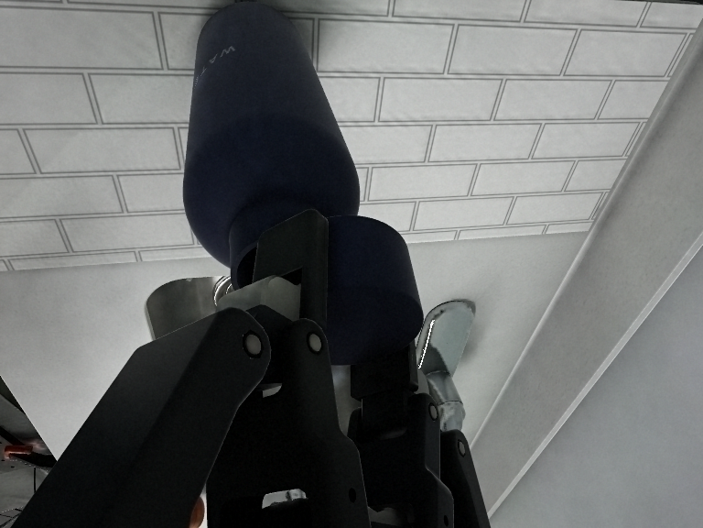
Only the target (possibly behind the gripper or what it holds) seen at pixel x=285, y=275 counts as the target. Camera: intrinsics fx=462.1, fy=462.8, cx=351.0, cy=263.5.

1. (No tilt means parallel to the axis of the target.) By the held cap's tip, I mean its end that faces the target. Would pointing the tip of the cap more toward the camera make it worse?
Yes
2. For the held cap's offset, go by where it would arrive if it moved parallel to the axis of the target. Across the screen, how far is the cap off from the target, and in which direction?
20 mm to the right
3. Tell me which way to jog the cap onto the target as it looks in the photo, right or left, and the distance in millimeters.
Left, 20 millimeters
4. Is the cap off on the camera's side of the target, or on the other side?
the camera's side
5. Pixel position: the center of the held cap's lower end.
[343, 261]
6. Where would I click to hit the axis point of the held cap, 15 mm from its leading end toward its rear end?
[347, 299]
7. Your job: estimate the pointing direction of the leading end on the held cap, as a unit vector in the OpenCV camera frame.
[-0.10, -0.76, 0.64]
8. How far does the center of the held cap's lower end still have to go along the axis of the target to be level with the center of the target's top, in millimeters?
8 mm
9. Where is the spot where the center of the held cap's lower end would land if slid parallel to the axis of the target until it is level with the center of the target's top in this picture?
[338, 245]
